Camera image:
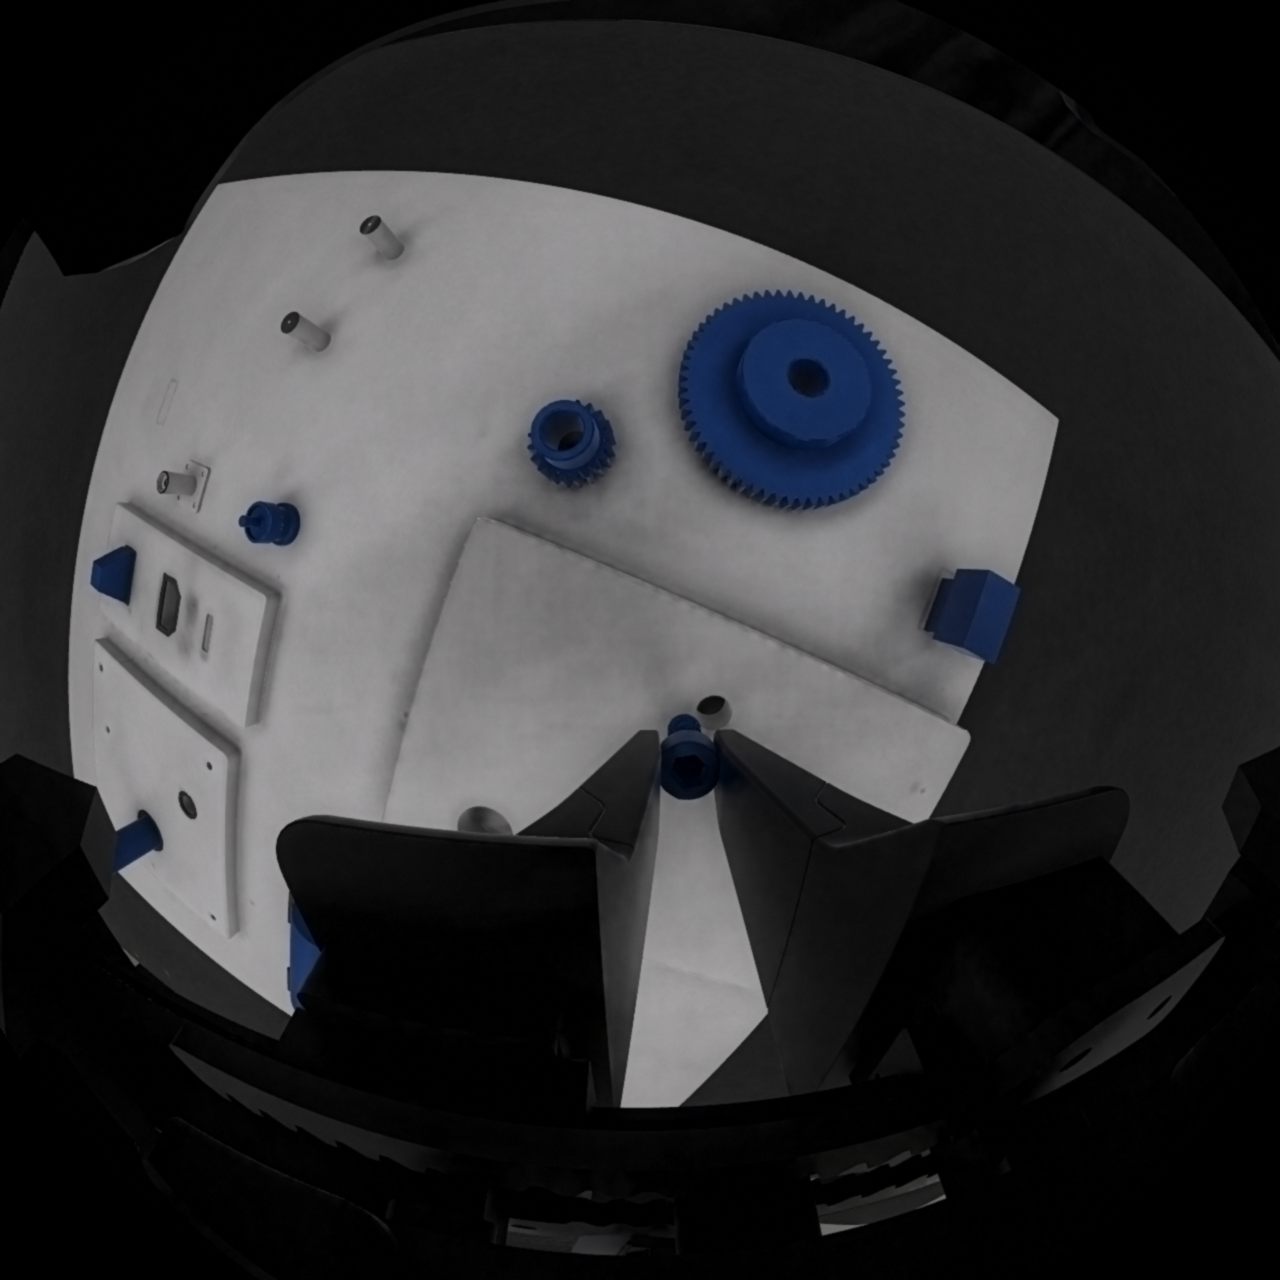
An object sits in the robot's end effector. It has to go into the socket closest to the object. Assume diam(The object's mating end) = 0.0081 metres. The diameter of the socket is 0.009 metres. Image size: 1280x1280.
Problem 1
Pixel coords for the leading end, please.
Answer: [683, 729]
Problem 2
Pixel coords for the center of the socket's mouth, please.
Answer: [713, 713]
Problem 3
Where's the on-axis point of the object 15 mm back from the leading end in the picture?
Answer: [686, 749]
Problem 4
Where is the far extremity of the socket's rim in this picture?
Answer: [717, 729]
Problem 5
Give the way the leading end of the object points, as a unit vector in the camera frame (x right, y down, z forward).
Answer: [0.04, -0.13, 0.99]
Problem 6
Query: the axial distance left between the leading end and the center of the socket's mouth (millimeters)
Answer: 2.8
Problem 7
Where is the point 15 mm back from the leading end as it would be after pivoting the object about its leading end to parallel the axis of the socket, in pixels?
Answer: [686, 749]
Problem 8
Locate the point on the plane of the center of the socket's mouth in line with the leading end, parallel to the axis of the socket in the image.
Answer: [683, 725]
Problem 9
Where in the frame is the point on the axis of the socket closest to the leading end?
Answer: [714, 716]
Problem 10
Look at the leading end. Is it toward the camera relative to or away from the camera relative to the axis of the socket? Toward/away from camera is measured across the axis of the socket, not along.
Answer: Away
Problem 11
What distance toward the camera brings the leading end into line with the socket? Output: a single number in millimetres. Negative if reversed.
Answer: 1.4
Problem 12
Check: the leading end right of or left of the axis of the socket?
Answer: Left
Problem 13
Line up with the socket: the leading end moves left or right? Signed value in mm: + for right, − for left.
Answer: 8.2
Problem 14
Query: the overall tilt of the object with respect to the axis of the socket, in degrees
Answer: 0
